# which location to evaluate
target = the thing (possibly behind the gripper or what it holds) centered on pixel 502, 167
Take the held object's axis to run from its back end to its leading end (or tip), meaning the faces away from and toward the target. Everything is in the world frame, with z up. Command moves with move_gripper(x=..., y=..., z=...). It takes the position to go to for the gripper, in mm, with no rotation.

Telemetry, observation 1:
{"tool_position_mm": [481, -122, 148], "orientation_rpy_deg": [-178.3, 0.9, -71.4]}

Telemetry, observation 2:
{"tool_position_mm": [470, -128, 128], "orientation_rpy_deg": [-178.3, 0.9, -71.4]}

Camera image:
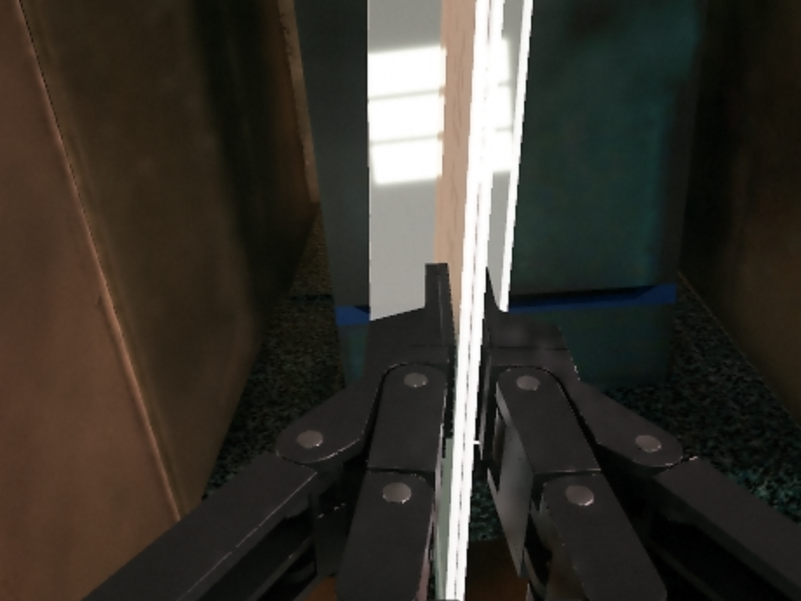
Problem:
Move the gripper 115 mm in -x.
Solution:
move_gripper(x=355, y=-128, z=128)
